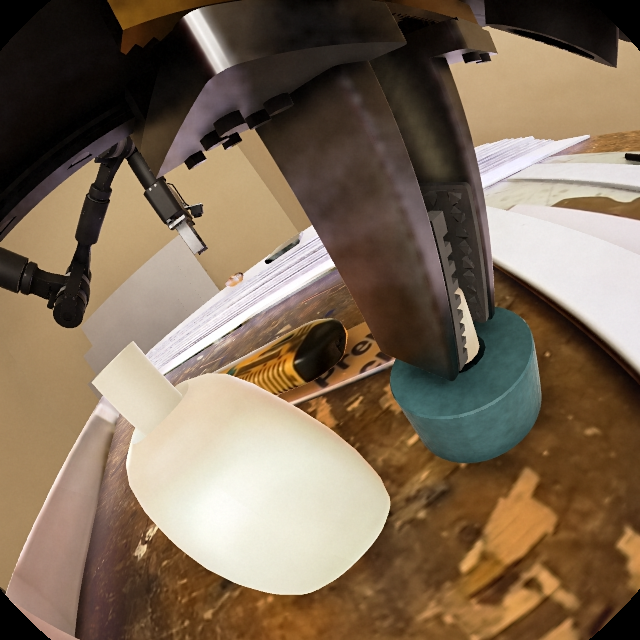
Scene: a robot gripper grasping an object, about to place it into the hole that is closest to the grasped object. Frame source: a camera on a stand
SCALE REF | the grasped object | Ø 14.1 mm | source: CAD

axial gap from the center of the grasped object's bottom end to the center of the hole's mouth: 1.9 mm
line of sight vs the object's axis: 47°
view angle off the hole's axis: 51°
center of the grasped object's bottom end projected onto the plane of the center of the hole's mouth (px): [456, 353]
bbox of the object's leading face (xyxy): [430, 331, 479, 368]
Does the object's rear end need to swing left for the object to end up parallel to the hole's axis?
yes
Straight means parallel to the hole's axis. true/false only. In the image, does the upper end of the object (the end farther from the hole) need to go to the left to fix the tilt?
true
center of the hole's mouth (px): [457, 353]
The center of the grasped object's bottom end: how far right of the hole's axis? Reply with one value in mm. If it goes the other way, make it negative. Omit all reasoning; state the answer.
-0.4
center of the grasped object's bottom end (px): [454, 348]
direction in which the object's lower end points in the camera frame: [0.48, 0.76, 0.44]
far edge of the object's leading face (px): [448, 333]
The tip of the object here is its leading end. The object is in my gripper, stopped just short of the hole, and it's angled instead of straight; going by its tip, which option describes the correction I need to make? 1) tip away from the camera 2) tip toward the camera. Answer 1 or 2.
2
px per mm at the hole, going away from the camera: 2.2
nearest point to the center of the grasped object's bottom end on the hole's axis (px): [455, 348]
